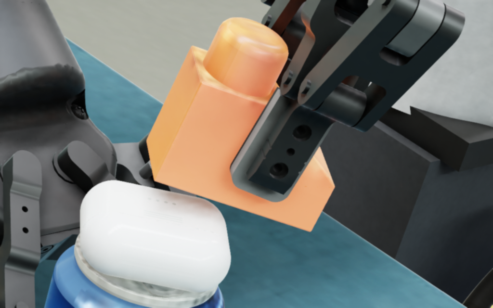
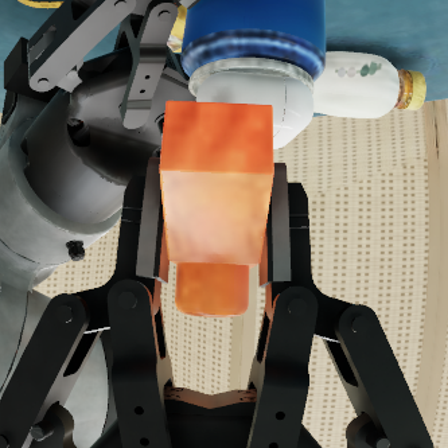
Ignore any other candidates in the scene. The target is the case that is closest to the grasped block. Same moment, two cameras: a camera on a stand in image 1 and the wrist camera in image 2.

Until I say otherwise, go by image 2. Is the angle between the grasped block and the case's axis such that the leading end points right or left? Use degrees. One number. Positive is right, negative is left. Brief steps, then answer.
Leading end at (218,142)
50 mm back along its center line: (213,290)
If it were straight, that would be at (211,288)
The difference has a component of 3.2 px right
At about 3.1 px/mm, that's 3.2 / 3.1 = 1.0 mm
Its rear end leans asin(1.0 / 50) = 1° that way, so its leading end points left
So: -1

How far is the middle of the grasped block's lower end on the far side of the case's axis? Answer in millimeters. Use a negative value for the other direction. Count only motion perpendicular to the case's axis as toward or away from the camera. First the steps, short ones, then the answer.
Image 2: leading end at (218,142), case at (249,139)
Image 1: leading end at (227,186), case at (162,209)
Let g be the gap along the axis, d the offset away from image 2's camera, and s the offset to the right in image 2
s ≈ -11.5 mm
In image 2 it looks 1.4 mm out along the axis: 0.97 g + 0.23 d + 0.01 s = 1.4
In image 1 it looks 20.0 mm across the axis (right is positive): -0.96 d + 0.27 s = 20.0
Solving: g = 7.3 mm, d = -24.1 mm
So: -24.1

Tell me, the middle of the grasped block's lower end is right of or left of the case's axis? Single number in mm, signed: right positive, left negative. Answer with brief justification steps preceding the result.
Leading end at (218,142), case at (249,139)
Gap along the axis ≈ 7.2 mm
Pushed straight on, it lands at (219,122)
Its miss has a component of 30.4 px left
Scale that way ≈ 2.64 px/mm
Offset = 30.4 / 2.64 = 11.5 mm
So: -11.5

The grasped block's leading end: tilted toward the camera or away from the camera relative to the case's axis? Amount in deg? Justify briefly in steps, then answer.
If it were straight, the grasped block would be seen about 77° from end-on
It's seen about 69° from end-on
Its rear end leans 77 - 69 = 8° toward the camera, so its leading end points away from the camera
So: Away, 8°

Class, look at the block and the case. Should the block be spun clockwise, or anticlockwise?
clockwise

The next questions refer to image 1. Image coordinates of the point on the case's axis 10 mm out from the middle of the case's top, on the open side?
(170,185)

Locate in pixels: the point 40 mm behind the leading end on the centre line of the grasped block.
(275,93)

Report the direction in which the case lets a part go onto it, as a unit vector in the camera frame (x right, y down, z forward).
[-0.28, 0.87, 0.42]

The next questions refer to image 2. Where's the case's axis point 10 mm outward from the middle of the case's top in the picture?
(248,163)

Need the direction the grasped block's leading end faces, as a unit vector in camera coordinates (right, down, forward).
[0.02, -0.92, 0.38]

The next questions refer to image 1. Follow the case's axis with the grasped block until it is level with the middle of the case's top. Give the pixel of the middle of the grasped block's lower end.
(222,203)
